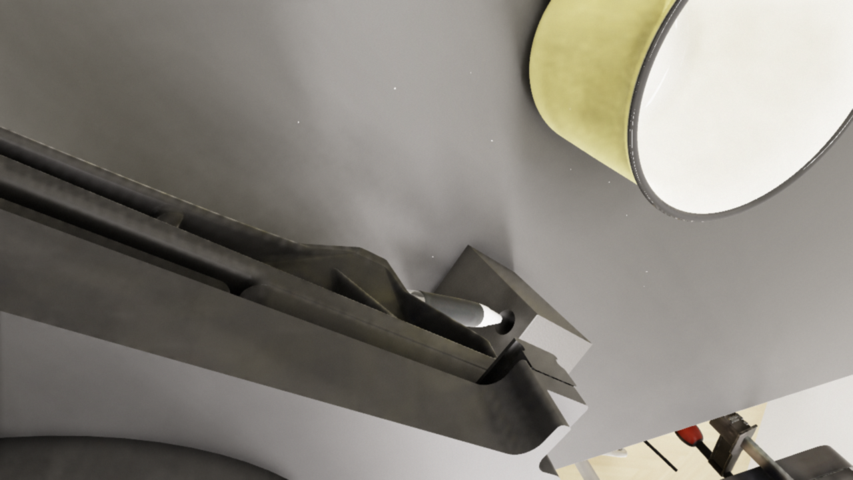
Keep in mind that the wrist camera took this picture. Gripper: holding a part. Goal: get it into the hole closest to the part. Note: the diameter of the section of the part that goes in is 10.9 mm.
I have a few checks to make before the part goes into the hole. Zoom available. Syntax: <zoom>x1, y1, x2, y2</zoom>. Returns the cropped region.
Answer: <zoom>430, 240, 540, 350</zoom>
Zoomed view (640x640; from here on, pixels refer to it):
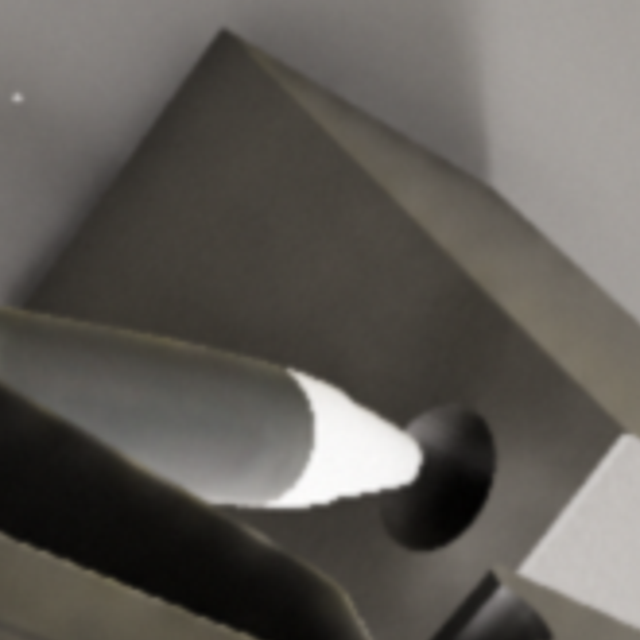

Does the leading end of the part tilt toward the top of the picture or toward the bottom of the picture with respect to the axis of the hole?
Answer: Up

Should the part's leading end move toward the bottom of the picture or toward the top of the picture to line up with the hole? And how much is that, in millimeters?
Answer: 0 mm

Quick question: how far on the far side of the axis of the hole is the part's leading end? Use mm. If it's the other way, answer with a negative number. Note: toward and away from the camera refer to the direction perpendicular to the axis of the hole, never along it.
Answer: 3

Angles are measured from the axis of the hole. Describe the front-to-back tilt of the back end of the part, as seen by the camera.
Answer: Leaning toward the camera

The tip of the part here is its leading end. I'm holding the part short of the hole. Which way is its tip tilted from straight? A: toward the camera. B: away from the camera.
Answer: B

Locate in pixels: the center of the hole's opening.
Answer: [436, 477]

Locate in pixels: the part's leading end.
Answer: [401, 459]

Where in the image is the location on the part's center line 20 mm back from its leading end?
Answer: [244, 431]

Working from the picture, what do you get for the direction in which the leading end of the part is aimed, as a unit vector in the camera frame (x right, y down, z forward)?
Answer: [0.69, 0.23, 0.68]

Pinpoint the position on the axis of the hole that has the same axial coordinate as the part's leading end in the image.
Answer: [422, 470]

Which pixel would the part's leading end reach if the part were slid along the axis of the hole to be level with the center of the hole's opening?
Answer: [415, 466]

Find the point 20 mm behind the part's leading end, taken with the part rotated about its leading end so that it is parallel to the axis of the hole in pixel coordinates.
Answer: [219, 368]
